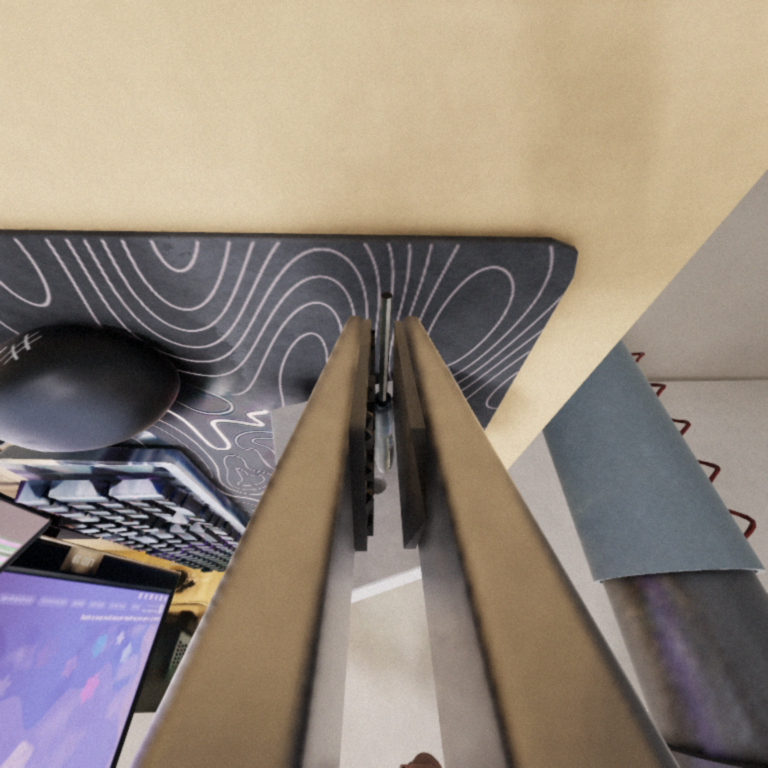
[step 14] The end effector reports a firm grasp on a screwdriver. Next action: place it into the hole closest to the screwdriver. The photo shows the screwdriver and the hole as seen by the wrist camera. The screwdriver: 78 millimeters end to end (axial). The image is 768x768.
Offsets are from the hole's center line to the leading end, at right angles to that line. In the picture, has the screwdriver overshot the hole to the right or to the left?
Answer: It has overshot to the right.
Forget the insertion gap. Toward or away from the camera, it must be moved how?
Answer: Toward the camera
